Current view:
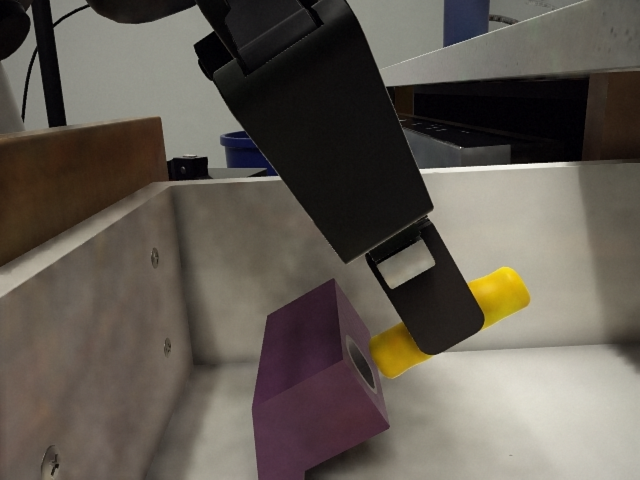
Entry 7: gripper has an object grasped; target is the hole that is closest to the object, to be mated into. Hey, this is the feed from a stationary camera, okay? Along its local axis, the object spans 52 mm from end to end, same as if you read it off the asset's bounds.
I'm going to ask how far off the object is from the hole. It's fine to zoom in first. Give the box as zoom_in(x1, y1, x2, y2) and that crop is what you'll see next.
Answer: zoom_in(330, 230, 550, 450)
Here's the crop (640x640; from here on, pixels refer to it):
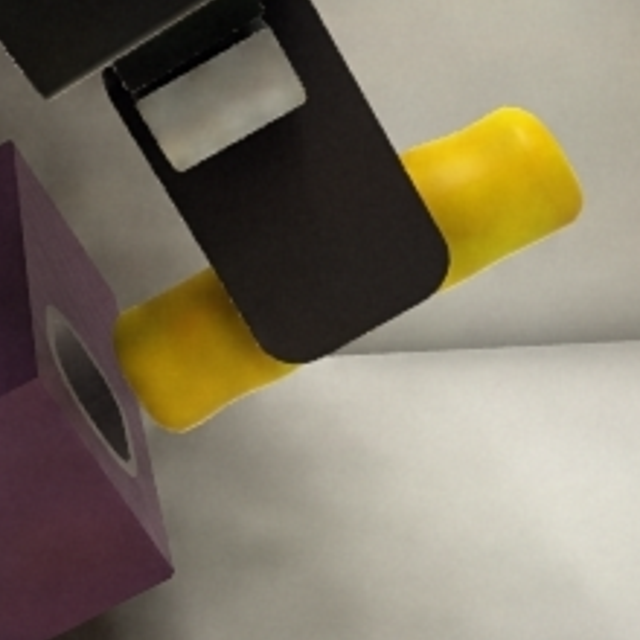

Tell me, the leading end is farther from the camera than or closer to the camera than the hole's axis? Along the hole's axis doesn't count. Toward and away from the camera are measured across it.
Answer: Closer

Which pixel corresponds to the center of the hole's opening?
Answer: (92, 389)

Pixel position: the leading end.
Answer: (132, 382)

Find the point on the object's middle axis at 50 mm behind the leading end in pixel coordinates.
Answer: (539, 163)

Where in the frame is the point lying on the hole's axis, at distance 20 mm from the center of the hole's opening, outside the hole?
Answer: (242, 309)

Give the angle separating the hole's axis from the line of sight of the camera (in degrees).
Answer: 78.0°

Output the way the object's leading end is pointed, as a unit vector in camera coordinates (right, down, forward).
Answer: [-0.85, 0.50, 0.14]

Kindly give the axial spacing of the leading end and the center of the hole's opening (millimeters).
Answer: 6.1 mm

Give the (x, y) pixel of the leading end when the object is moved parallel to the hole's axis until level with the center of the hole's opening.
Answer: (85, 407)

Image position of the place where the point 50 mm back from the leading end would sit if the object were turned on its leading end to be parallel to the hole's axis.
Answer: (542, 165)
